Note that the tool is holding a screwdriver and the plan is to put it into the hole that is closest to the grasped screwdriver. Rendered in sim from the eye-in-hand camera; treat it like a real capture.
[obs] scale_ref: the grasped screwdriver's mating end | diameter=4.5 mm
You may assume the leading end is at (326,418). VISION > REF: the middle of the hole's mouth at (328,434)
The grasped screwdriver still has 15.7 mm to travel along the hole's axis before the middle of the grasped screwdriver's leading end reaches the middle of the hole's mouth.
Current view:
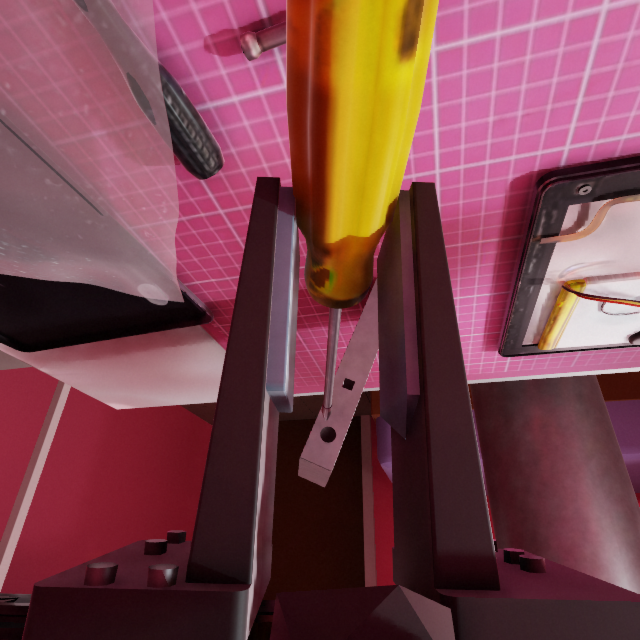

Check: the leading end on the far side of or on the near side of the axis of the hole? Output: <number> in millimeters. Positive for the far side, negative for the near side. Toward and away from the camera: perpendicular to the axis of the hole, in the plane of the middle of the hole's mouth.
2.0

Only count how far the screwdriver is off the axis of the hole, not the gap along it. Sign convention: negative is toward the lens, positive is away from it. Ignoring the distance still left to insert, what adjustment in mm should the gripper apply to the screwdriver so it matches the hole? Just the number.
-2.0

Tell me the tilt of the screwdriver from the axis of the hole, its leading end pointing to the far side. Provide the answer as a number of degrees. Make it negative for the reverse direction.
-1

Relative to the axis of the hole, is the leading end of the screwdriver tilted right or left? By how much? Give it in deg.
3° right

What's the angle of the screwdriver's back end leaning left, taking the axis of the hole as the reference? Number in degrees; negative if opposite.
3
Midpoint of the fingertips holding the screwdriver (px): (340,227)
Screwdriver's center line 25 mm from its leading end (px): (327,396)
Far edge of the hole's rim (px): (330,426)
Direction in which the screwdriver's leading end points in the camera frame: [-0.01, 0.54, 0.84]
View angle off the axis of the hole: 16°
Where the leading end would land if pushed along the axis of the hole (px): (323,428)
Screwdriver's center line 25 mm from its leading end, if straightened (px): (331,398)
